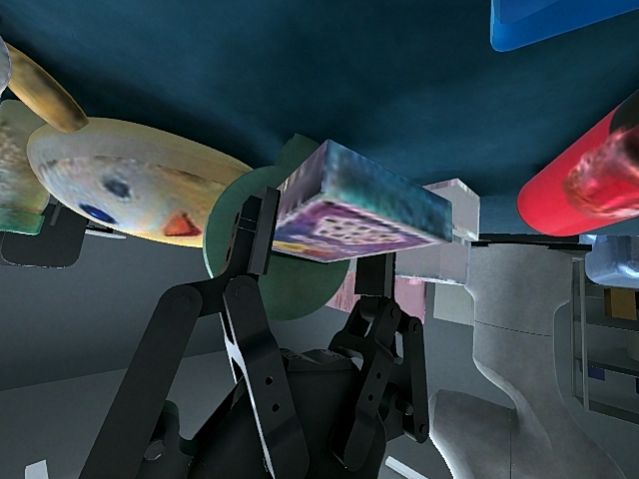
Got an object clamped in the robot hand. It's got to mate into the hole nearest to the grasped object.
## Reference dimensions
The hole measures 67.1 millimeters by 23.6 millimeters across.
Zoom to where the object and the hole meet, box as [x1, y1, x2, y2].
[140, 110, 450, 420]
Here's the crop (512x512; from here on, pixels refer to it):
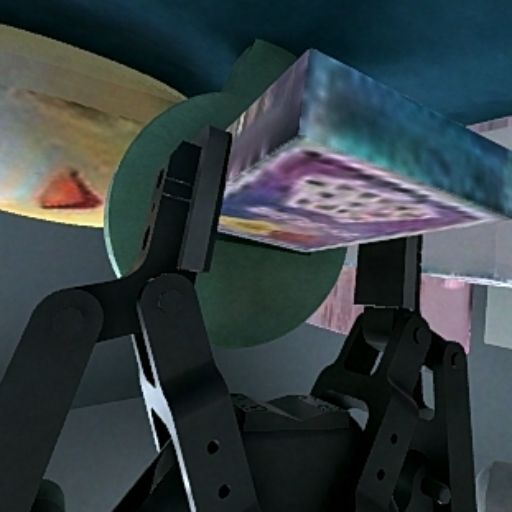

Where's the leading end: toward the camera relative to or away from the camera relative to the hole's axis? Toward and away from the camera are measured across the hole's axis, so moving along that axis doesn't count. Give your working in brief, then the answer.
Leading end at (247, 217), hole at (249, 217)
Gap along the axis ≈ 4.0 mm
Pushed straight in, it lands at (244, 217)
Its miss has a component of 5.6 px toward the camera
Scale that way ≈ 2.17 px/mm
Offset = 5.6 / 2.17 = 2.6 mm
Answer: toward

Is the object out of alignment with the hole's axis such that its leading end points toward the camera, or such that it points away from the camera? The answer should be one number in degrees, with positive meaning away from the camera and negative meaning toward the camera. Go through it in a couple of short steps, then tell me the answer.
If it were straight, the object would be seen about 23° from end-on
It's seen about 26° from end-on
Its rear end leans 26 - 23 = 3° away from the camera, so its leading end points toward the camera
Answer: -3

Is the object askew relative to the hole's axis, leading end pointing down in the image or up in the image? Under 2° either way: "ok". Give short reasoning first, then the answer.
Leading end at (247, 217)
50 mm back along its center line: (314, 190)
If it were straight, that would be at (311, 208)
The difference has a component of 16.9 px up in the image
At about 3.26 px/mm, that's 16.9 / 3.26 = 5.2 mm
Its rear end leans asin(5.2 / 50) = 6° that way, so its leading end points down in the image
Answer: down
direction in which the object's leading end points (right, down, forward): [-0.52, 0.17, 0.84]
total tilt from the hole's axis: 6°
